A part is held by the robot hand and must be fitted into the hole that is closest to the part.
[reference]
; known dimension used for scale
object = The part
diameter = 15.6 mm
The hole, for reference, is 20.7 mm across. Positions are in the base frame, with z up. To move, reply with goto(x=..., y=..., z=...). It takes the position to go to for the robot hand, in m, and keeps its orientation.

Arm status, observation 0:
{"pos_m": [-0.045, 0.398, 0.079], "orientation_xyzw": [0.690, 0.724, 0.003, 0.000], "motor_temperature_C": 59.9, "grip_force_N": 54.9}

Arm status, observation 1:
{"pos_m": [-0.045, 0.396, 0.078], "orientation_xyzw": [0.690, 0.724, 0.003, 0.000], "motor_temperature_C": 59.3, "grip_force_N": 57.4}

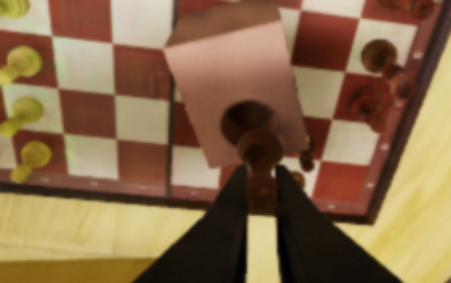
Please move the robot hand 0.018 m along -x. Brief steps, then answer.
Now at [-0.045, 0.396, 0.078]
Move by [-0.018, 0.000, 0.000]
x: -0.045 - 0.018 = -0.063
y: 0.396 + 0.000 = 0.396
z: 0.078 + 0.000 = 0.078
Final answer: goto(x=-0.063, y=0.396, z=0.078)
